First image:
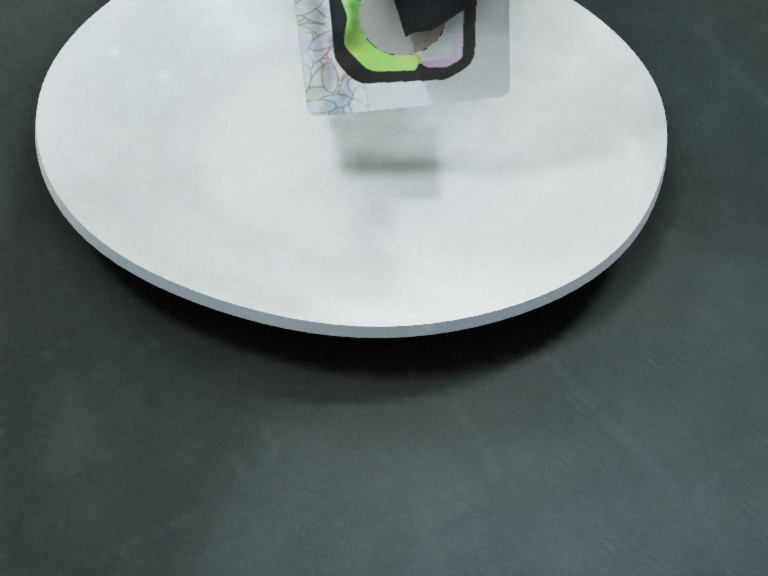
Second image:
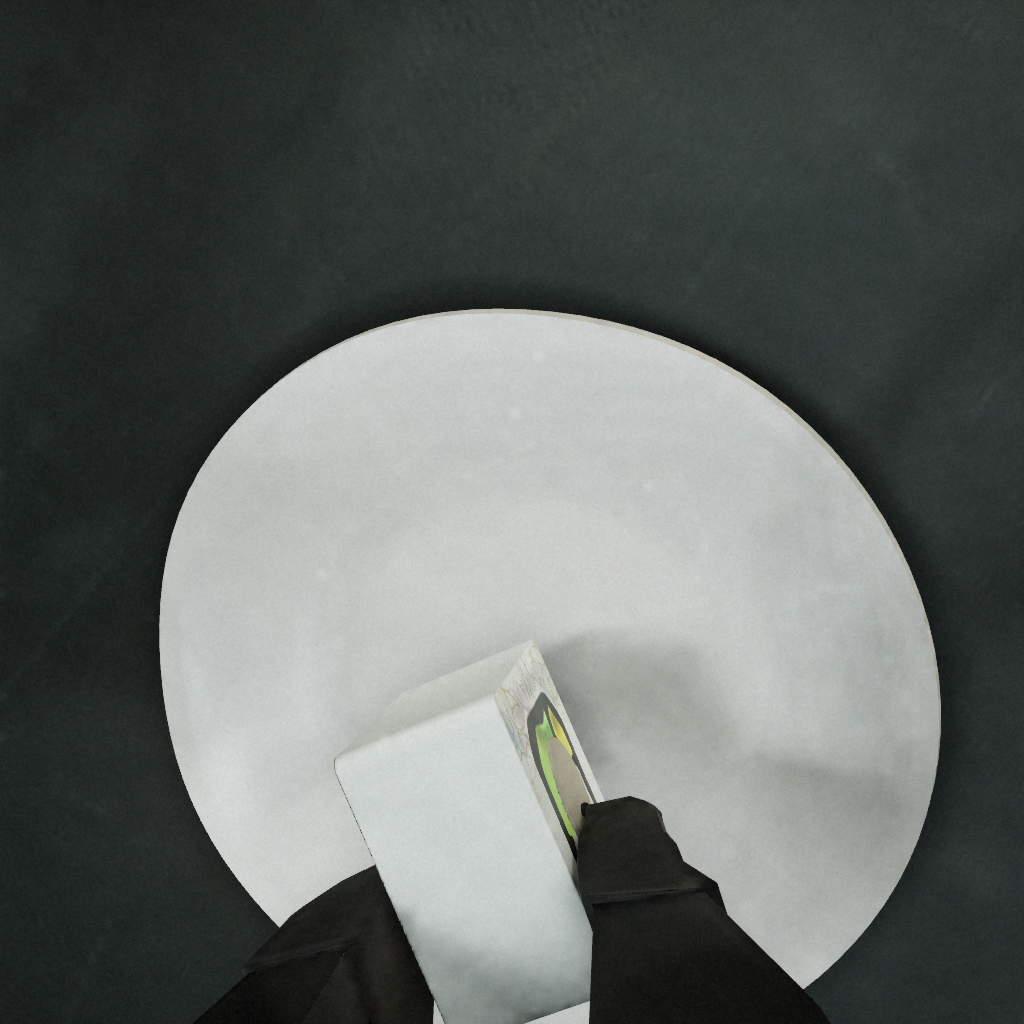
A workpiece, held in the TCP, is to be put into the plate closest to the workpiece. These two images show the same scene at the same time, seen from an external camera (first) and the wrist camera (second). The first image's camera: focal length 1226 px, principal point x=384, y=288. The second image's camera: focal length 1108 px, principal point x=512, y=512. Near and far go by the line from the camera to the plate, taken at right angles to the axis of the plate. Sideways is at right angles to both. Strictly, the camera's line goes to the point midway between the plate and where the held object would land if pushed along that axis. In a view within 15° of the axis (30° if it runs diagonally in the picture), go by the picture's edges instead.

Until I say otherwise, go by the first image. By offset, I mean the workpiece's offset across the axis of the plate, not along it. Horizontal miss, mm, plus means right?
8.7 mm

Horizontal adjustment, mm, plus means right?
-8.7 mm

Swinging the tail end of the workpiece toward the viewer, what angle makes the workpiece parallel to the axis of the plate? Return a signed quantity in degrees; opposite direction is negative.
8

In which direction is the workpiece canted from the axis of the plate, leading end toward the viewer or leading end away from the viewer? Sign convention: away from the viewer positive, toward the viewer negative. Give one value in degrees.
-8

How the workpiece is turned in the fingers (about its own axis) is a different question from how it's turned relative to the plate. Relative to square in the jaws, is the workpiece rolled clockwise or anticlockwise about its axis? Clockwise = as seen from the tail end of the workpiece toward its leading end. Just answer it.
Anticlockwise

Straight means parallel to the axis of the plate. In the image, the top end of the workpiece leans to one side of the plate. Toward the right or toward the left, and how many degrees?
Toward the left, 8°

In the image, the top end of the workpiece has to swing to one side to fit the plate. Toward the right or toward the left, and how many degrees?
Toward the right, 8°
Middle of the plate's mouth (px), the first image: x=357, y=98
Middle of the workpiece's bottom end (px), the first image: x=403, y=80
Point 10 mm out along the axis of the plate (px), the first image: x=359, y=56
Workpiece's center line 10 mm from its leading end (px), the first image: x=400, y=32
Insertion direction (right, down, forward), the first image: [-0.06, 0.70, 0.72]
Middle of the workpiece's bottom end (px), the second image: x=519, y=779
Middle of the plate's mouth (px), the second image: x=512, y=711
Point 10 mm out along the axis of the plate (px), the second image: x=495, y=739
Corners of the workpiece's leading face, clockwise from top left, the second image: x=405, y=690, x=533, y=637, x=634, y=869, x=504, y=917
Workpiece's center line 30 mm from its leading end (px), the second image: x=484, y=854
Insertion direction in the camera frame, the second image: [0.24, -0.24, 0.94]
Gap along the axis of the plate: 5.3 mm
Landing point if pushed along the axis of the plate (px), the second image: x=527, y=763
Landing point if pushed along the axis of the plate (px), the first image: x=401, y=103

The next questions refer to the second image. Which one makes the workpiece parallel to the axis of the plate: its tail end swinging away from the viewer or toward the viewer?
Away
